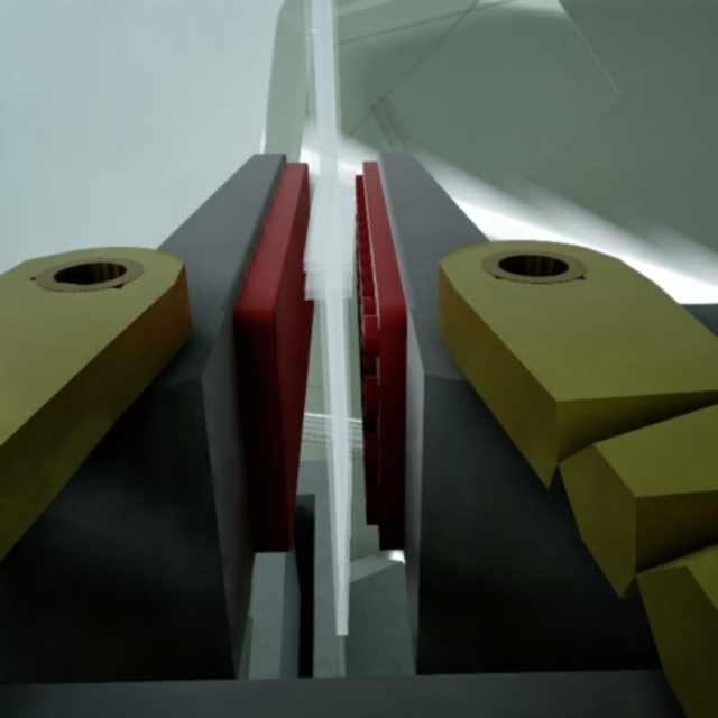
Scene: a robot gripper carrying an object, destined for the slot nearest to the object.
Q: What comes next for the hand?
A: Swing the object's tail end 11° closer to the camera, pivoting on its leading end. Twist it 2° counterclockwise, as seen from its tail end. Shift the object 10 mm left and 3 mm farther from the camera. Then guide it straight in.

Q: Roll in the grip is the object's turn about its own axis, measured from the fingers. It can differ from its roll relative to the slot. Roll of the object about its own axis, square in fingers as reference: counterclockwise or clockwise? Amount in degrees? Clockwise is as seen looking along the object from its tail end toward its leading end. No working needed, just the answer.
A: 1° clockwise

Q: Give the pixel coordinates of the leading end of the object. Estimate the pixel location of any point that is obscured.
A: (346, 534)

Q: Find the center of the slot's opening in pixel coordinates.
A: (298, 595)

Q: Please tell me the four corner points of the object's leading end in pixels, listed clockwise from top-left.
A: (344, 458), (352, 458), (347, 639), (336, 639)

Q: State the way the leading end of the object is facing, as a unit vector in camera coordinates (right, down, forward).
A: [0.03, 0.90, 0.44]

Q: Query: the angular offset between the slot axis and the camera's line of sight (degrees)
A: 36

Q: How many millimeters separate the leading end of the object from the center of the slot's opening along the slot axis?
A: 20 mm

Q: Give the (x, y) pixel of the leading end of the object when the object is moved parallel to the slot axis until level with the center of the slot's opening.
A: (350, 604)

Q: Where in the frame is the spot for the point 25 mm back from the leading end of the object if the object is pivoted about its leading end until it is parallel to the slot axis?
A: (339, 427)
